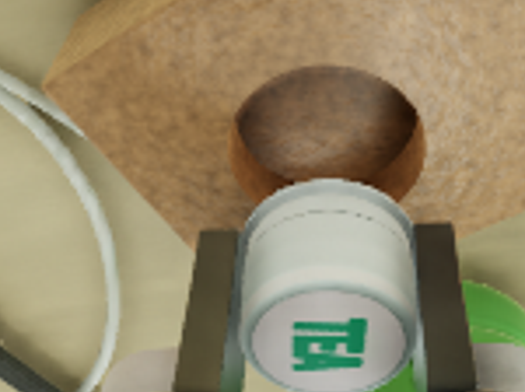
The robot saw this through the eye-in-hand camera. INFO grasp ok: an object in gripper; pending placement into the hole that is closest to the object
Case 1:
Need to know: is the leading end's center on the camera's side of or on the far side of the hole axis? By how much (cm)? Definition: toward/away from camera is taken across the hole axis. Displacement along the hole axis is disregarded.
1.08 cm to the far side

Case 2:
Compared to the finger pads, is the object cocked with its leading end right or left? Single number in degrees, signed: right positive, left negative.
-1

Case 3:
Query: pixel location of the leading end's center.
[329, 250]

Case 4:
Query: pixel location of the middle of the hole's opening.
[327, 152]

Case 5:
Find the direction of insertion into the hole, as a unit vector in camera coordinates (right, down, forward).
[0.08, -0.69, 0.72]

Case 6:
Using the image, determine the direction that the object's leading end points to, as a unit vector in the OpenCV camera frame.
[0.08, -0.67, 0.73]

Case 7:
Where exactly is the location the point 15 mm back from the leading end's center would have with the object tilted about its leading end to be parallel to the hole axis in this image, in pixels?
[329, 309]

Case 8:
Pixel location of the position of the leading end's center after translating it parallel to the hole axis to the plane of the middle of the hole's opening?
[328, 196]
